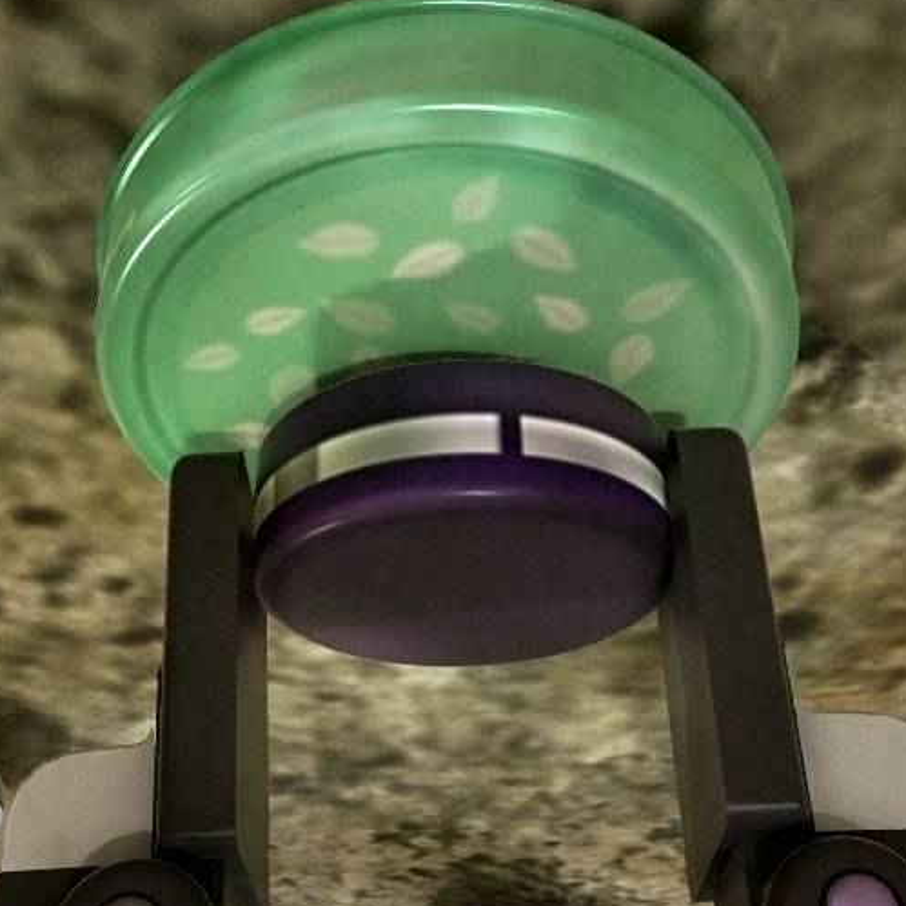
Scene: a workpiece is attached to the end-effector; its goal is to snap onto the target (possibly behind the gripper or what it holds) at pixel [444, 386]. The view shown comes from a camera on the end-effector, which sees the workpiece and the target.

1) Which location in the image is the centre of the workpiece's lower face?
(460, 468)
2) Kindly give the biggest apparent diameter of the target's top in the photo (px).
704
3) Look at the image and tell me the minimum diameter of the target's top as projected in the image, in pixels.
475
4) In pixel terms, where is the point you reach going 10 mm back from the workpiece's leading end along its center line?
(463, 561)
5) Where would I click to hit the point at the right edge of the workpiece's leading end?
(664, 461)
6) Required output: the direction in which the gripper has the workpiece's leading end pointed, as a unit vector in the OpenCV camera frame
[-0.01, -0.90, 0.43]
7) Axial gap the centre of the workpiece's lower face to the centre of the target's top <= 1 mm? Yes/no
No
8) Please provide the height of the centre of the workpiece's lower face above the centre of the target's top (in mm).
7.3
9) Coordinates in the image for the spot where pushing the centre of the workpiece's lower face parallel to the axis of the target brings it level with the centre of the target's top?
(458, 410)
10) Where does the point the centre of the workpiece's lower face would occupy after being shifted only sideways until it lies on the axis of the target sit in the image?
(446, 444)
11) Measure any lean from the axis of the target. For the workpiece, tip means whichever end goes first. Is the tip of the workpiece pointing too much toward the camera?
Yes
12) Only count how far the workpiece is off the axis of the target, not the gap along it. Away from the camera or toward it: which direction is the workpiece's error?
Away from the camera.
